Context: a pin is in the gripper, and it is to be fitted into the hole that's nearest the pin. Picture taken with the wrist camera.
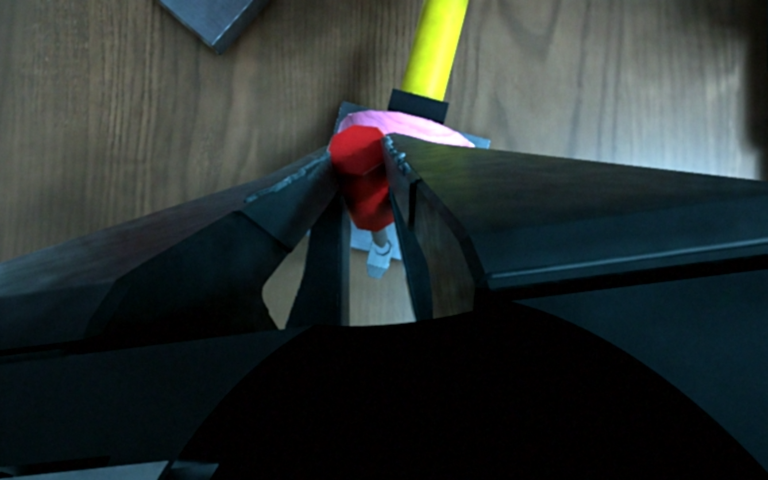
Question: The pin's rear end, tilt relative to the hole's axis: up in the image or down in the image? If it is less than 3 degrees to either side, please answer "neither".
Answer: up

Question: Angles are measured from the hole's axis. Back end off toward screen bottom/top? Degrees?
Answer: Toward screen top, 22°

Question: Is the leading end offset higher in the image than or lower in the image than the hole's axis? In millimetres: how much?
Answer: 0 mm

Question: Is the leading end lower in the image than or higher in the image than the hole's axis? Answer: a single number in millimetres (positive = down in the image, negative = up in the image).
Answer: 0

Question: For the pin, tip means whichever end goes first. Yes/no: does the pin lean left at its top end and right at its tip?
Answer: yes

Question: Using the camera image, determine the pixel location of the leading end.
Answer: (382, 245)

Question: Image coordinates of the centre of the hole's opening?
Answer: (382, 246)

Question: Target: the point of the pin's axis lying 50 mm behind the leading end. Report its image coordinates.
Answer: (362, 165)

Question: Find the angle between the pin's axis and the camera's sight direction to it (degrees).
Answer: 24 degrees

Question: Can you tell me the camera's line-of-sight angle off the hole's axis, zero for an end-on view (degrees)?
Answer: 1 degree

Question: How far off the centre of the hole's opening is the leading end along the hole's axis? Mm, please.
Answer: Can't tell exactly from nearly end-on: about 21 to 39 mm. A look from the side would settle it.

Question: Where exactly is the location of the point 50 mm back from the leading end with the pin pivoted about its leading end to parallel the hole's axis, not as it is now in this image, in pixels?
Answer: (380, 240)

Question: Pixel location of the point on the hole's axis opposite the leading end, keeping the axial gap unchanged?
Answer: (381, 244)

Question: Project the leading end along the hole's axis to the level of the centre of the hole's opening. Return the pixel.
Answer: (382, 247)

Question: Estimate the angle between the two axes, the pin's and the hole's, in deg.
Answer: 23 degrees
